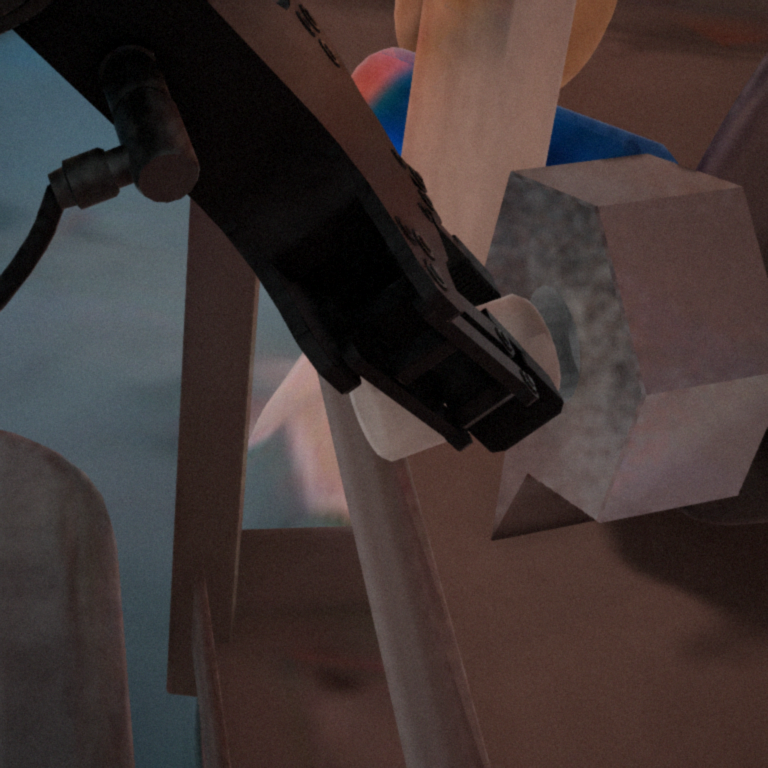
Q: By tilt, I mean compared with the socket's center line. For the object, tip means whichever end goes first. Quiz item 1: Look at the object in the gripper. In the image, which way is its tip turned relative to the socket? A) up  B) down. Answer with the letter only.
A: A
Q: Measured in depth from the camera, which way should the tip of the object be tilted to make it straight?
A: Away from the camera
